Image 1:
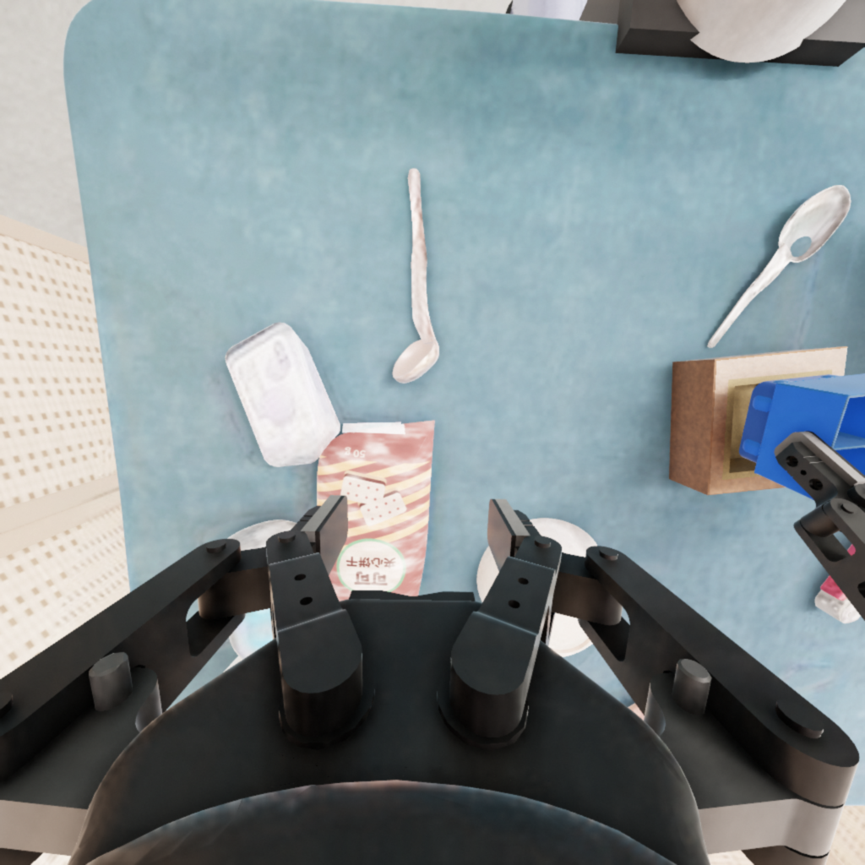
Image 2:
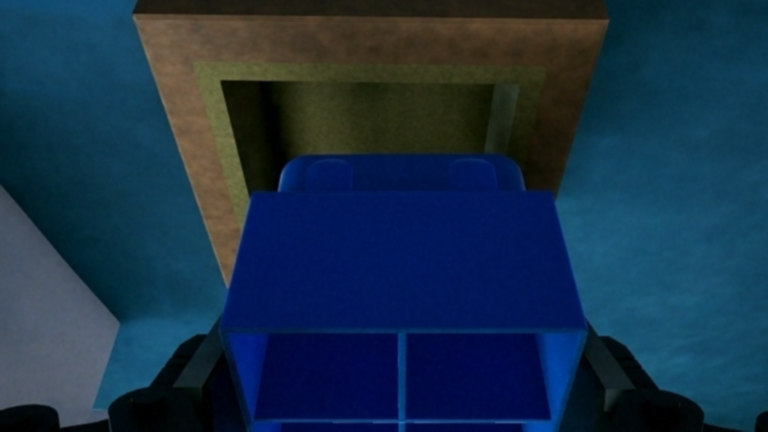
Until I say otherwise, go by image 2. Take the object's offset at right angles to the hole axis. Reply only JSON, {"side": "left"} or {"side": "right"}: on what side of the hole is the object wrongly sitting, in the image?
{"side": "right"}
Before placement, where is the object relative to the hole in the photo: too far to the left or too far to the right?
It's too far to the right.
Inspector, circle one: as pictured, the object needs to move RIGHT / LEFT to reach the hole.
Left
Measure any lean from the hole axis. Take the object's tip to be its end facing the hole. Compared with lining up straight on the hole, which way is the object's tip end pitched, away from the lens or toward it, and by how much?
Away from the lens, 9°
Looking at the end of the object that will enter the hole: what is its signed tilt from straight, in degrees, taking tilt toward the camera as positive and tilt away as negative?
-9°
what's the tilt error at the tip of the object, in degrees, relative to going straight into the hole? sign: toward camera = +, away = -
-9°
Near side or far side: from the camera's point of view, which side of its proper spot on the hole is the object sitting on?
Far side
